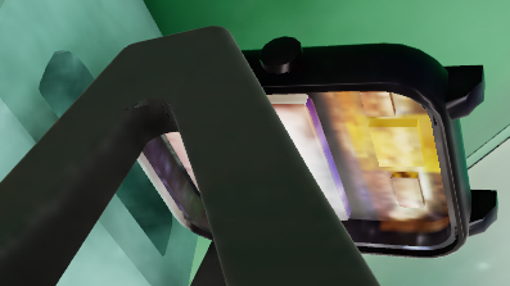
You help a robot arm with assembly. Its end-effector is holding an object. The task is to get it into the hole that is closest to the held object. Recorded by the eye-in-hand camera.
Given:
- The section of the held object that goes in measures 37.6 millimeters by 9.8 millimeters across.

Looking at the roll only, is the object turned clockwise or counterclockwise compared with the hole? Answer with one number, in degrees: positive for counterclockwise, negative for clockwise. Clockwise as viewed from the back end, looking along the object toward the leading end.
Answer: 3
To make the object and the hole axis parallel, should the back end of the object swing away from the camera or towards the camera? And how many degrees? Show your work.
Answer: If it were straight, the object would be seen about 62° from end-on
It's seen about 57° from end-on
Its back end leans 62 - 57 = 5° towards the camera, so its leading end points away from the camera
Answer: away, 5°
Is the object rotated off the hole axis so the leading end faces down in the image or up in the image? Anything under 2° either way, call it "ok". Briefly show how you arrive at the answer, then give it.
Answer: Leading end at [136, 151]
50 mm back along its center line: [473, 155]
If it were straight, that would be at [469, 91]
The difference has a component of 62.6 px down in the image
At about 7.76 px/mm, that's 62.6 / 7.76 = 8.1 mm
Its back end leans asin(8.1 / 50) = 9° that way, so its leading end points up in the image
Answer: up
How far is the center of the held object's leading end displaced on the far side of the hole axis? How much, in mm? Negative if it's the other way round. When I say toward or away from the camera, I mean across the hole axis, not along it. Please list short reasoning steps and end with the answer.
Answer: Leading end at [136, 151], hole at [117, 154]
Gap along the axis ≈ 2.2 mm
Pushed straight in, it lands at [124, 153]
Its miss has a component of 7.2 px away from the camera
Scale that way ≈ 3.19 px/mm
Offset = 7.2 / 3.19 = 2.3 mm
Answer: 2.3
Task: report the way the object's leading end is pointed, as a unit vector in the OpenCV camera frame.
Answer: [-0.90, 0.00, 0.43]
